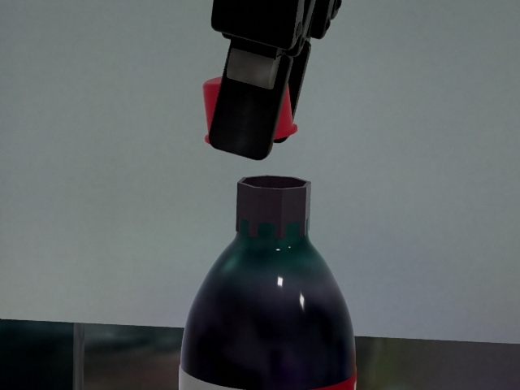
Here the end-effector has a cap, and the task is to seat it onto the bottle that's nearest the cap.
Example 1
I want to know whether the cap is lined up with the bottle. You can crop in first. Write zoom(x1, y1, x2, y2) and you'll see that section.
zoom(150, 60, 350, 260)
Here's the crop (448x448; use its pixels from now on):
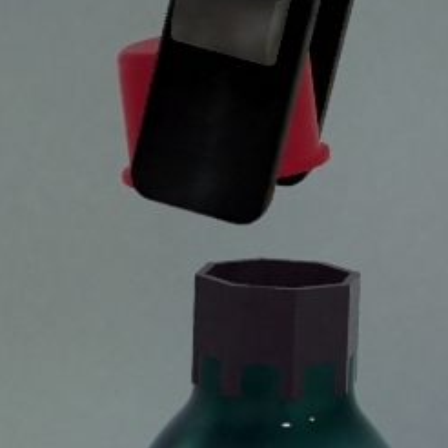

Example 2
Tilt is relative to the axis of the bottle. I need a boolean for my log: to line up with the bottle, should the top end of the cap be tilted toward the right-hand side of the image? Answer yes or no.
yes

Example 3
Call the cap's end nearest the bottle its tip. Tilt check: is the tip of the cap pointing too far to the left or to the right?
right

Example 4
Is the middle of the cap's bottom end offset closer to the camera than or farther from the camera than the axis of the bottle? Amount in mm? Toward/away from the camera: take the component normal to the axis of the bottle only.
farther, 10.9 mm

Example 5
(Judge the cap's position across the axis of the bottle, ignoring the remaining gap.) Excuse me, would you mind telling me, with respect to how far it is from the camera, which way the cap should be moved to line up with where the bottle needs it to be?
Nearer the camera
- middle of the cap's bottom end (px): (226, 170)
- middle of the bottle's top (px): (278, 272)
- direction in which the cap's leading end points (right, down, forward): [0.12, 0.98, 0.19]
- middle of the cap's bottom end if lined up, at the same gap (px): (281, 185)
